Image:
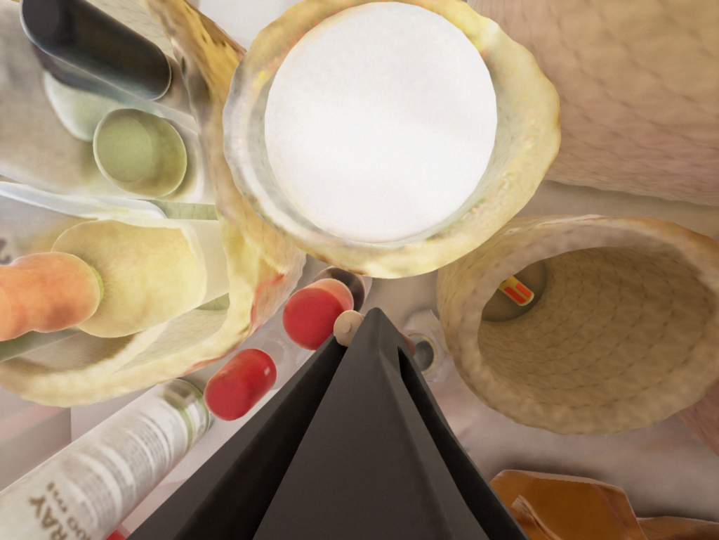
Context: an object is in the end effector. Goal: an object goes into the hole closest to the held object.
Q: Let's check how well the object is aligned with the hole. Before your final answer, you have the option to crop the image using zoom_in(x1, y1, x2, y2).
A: zoom_in(350, 310, 450, 410)
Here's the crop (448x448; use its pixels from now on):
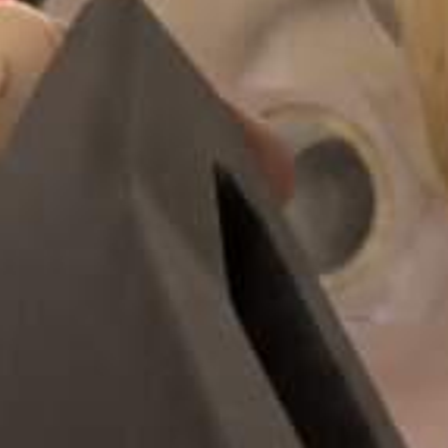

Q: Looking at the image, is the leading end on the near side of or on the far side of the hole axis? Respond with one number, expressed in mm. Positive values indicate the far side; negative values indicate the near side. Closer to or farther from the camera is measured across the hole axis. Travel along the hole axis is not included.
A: 2

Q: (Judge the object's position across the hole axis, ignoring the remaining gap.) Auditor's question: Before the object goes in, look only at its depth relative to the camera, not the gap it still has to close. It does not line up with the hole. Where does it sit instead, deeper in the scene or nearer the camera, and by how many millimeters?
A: Deeper in the scene, 2 mm

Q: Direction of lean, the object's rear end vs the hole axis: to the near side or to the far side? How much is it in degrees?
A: 1° to the far side

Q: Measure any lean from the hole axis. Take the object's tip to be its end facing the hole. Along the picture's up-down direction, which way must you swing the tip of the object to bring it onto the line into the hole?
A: Upward
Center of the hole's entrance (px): [300, 197]
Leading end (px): [244, 172]
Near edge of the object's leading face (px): [296, 185]
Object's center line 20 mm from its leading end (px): [149, 137]
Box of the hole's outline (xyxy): [230, 120, 375, 277]
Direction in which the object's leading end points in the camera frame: [0.50, 0.37, 0.78]
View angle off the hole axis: 19°
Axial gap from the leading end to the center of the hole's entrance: 12 mm
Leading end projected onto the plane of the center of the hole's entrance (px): [287, 183]
